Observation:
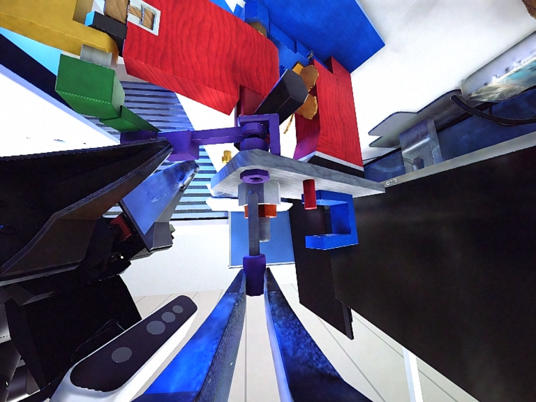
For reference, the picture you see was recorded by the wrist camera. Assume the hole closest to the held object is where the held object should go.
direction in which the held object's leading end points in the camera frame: [-0.05, -0.99, 0.15]

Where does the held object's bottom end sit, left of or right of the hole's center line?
left

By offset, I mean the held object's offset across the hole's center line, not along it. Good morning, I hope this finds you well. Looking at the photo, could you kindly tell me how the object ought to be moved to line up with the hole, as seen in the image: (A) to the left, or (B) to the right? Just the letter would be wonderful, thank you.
B
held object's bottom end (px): (252, 191)
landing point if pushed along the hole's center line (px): (252, 181)
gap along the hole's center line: 6.6 mm
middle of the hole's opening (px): (255, 179)

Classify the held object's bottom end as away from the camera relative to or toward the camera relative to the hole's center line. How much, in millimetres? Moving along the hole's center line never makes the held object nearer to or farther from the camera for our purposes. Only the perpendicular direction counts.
Can't tell exactly from this view: somewhere between 1.0 mm toward and 9.0 mm away. I'd look again from closer, or from another side.
